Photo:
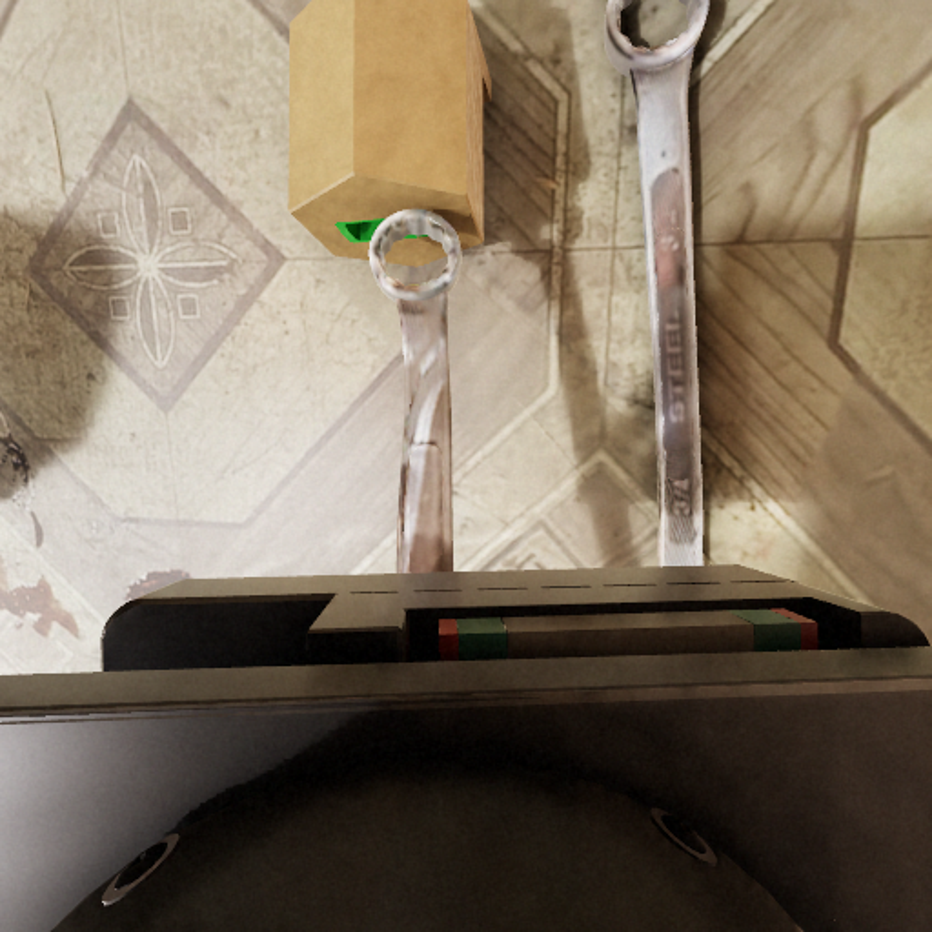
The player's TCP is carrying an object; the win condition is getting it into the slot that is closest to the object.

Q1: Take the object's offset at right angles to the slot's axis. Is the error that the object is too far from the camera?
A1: No
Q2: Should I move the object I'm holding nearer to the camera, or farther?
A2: I should move it farther.
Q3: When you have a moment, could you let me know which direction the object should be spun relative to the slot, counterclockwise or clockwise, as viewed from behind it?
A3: Counterclockwise
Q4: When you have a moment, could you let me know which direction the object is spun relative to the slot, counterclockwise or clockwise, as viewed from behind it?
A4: Clockwise
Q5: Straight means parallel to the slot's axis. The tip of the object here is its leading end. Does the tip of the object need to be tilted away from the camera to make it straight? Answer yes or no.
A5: no
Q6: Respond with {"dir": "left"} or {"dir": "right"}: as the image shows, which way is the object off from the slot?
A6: {"dir": "right"}
